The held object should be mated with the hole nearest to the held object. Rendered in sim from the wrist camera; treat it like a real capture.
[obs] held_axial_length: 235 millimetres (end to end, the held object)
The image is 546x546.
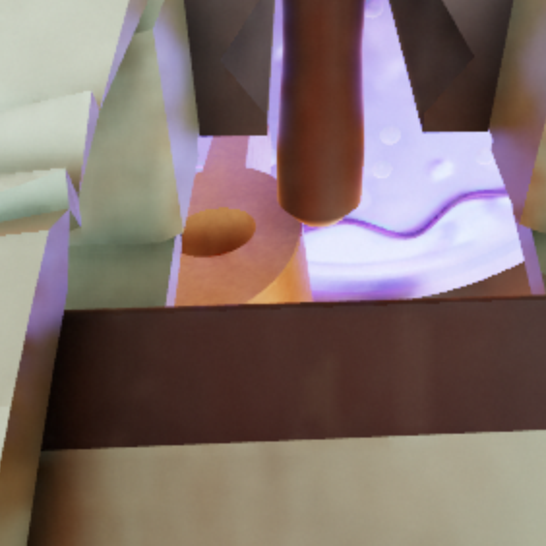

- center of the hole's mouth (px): (213, 231)
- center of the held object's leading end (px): (319, 216)
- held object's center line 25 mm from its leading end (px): (320, 136)
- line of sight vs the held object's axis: 38°
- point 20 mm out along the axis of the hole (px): (198, 167)
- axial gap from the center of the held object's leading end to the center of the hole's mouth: 3 mm
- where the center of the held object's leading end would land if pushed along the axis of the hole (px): (320, 224)
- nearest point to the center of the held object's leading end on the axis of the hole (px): (211, 223)
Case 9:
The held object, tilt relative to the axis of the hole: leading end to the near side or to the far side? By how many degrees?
far side, 4°
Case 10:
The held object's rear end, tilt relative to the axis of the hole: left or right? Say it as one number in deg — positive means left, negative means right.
-5
